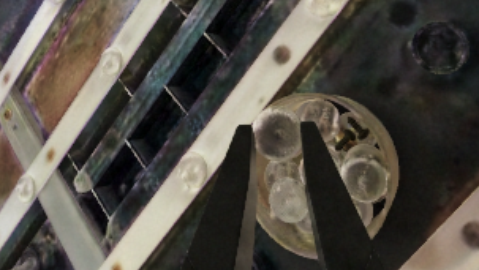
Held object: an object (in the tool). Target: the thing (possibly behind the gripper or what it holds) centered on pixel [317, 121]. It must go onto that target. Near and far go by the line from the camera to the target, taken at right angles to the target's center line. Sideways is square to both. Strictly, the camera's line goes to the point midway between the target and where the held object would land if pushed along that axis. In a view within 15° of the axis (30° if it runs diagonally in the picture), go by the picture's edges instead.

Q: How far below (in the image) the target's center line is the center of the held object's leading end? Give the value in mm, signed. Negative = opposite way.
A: 0.1
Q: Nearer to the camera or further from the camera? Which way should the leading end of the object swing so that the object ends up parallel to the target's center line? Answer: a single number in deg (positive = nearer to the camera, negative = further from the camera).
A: 24
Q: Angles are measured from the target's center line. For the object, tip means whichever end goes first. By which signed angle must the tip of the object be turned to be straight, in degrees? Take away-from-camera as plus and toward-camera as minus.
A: -24°
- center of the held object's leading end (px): (278, 132)
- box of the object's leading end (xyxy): [251, 105, 304, 160]
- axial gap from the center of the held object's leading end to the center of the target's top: 34.7 mm
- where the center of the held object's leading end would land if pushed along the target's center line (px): (317, 122)
